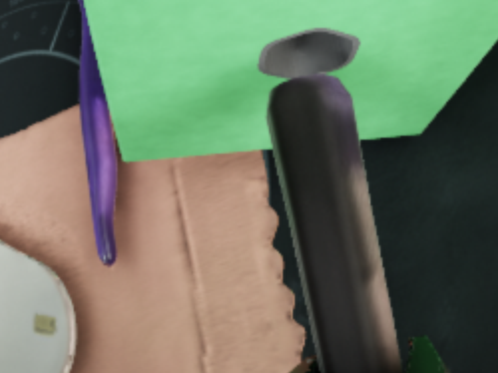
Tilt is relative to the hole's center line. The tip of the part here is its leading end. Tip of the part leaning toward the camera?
Yes
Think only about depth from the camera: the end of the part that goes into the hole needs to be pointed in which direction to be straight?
Away from the camera
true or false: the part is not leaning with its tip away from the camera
true
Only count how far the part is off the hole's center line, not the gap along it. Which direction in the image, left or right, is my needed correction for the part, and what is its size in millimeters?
Right, 2.2 mm
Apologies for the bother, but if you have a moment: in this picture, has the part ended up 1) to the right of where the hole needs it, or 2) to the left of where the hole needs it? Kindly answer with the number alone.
2
